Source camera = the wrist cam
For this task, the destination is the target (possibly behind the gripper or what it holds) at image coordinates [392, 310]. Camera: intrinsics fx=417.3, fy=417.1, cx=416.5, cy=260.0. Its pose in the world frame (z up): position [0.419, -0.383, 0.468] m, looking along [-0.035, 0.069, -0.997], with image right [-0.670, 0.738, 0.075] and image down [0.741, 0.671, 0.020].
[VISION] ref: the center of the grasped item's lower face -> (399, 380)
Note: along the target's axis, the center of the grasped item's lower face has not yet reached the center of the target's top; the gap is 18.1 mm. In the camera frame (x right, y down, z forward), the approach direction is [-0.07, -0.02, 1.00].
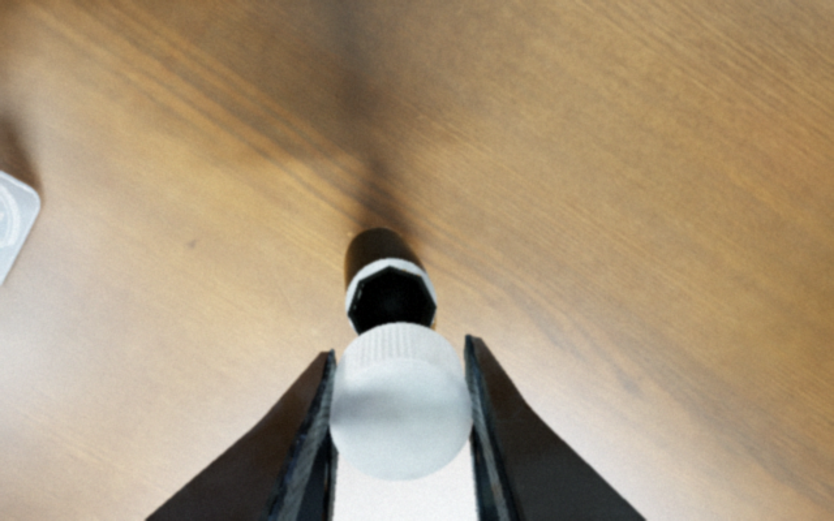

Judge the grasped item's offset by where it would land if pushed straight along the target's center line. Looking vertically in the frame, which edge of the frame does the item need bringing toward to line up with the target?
The top edge
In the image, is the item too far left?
No
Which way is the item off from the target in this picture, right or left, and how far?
Right, 1.3 mm
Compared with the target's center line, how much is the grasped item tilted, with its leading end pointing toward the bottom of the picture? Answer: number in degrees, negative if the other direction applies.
-15
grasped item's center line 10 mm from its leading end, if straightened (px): (400, 395)
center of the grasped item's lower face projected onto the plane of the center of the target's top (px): (397, 361)
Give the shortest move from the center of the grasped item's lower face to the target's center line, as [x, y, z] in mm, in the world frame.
[-9.8, -10.7, 0.0]
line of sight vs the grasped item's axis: 32°
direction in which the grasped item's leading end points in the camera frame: [-0.08, -0.27, 0.96]
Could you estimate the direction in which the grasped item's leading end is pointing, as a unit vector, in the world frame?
[-0.18, -0.17, -0.97]
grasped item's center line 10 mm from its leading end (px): (401, 405)
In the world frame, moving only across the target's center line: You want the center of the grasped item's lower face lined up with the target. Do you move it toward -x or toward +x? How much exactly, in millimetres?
9.8 mm -x
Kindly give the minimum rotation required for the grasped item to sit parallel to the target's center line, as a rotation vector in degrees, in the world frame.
[10, -10, 0]
